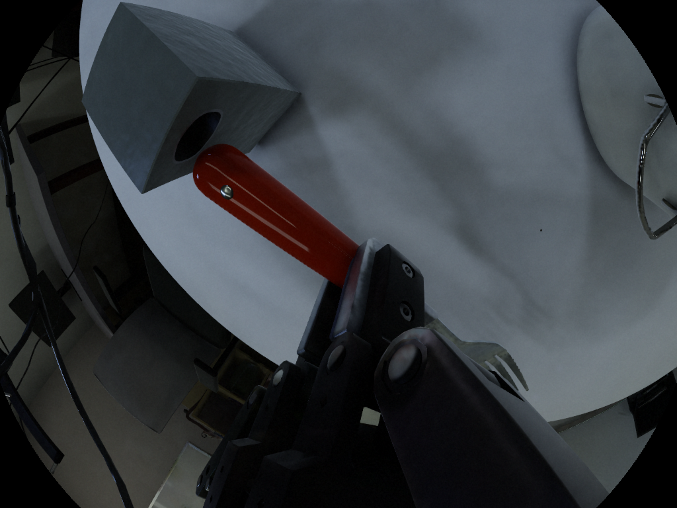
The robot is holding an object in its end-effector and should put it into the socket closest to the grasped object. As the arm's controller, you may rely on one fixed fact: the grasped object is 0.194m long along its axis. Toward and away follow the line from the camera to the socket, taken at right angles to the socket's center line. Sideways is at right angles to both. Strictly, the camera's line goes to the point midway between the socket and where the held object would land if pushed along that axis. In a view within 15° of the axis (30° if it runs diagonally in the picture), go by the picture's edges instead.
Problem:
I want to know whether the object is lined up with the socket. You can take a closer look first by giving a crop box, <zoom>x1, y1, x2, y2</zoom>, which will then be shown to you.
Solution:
<zoom>120, 50, 400, 330</zoom>
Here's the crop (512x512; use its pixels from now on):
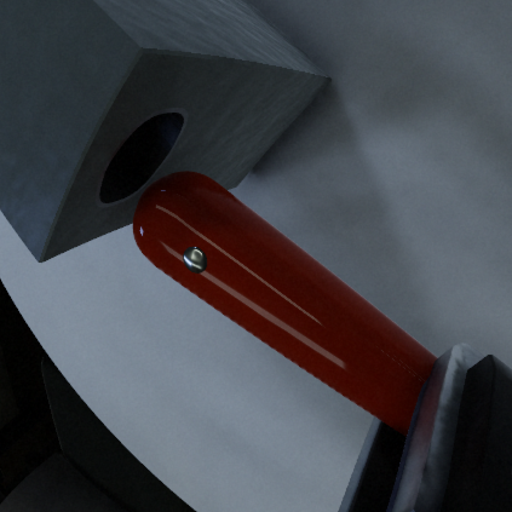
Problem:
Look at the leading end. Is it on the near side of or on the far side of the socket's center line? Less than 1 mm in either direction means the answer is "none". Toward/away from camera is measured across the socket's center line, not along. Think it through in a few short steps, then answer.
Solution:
Leading end at (145, 196), socket at (140, 159)
Gap along the axis ≈ 3.1 mm
Pushed straight in, it lands at (136, 185)
Its miss has a component of 16.2 px to the far side
Scale that way ≈ 2.36 px/mm
Offset = 16.2 / 2.36 = 6.9 mm
Final answer: far side
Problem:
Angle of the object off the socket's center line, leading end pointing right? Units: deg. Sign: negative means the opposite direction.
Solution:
-11
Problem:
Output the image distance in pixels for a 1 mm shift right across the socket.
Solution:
6.1
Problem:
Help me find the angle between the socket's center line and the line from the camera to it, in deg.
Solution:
63°
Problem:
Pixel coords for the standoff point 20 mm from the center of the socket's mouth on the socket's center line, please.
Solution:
(213, 240)
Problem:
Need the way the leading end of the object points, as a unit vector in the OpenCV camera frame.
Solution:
[-0.78, -0.57, -0.26]
